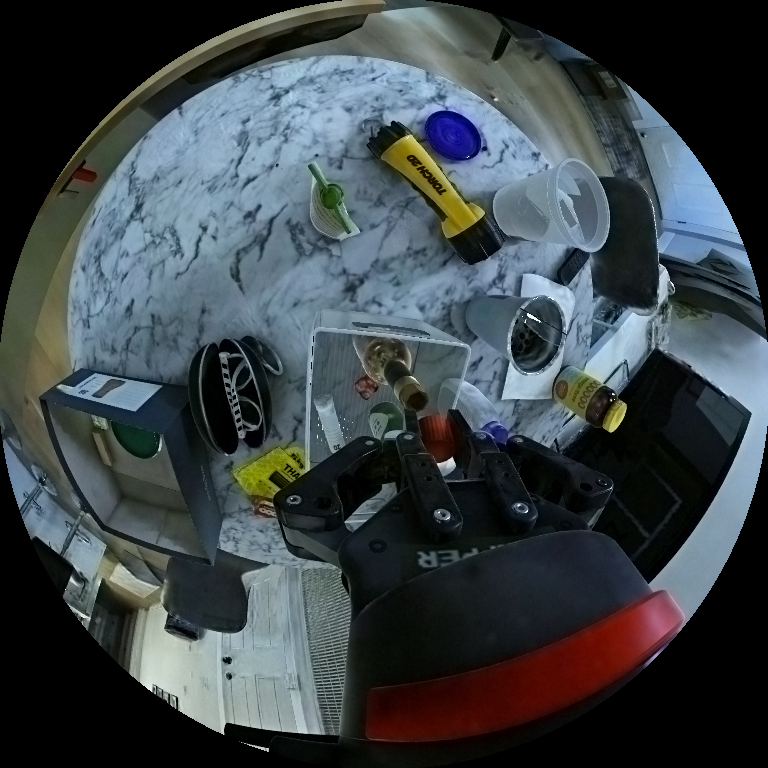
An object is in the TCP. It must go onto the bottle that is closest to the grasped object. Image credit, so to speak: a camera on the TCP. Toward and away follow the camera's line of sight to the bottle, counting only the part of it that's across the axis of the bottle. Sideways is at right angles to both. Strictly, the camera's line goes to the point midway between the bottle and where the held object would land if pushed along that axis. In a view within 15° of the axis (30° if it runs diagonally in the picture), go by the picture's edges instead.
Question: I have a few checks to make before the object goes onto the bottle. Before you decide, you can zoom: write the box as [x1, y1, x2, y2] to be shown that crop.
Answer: [360, 390, 460, 490]
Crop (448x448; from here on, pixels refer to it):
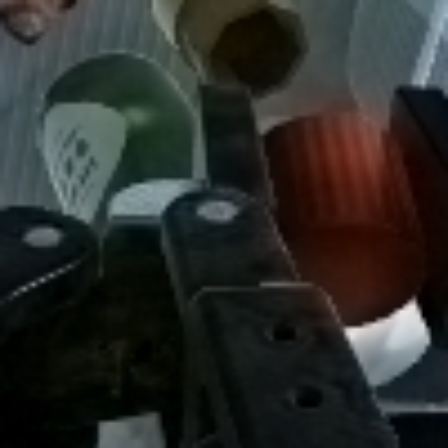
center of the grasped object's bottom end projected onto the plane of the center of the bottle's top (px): x=246, y=59
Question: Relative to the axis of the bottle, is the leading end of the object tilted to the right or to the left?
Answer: right
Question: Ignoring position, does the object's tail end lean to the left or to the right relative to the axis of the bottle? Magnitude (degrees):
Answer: 17° left
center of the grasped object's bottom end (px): x=321, y=169
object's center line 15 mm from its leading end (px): x=335, y=253
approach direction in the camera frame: [-0.23, -0.42, 0.88]
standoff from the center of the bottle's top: 32.1 mm
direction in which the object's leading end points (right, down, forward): [0.00, -0.61, 0.79]
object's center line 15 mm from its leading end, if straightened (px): x=363, y=233
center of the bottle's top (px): x=254, y=53
